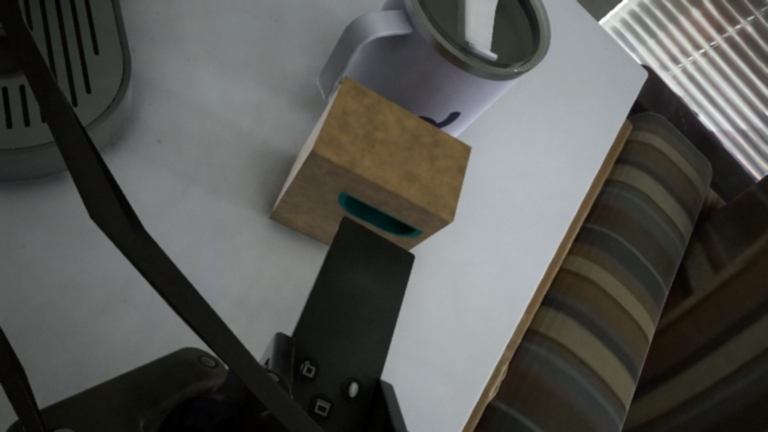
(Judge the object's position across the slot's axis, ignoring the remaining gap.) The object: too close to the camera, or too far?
Too close
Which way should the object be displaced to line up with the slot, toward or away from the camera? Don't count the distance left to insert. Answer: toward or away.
away
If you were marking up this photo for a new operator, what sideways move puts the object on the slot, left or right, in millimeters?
Left, 2.4 mm
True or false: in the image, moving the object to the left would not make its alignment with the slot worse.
True
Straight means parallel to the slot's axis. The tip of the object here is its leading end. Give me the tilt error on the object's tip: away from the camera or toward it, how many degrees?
Away from the camera, 9°
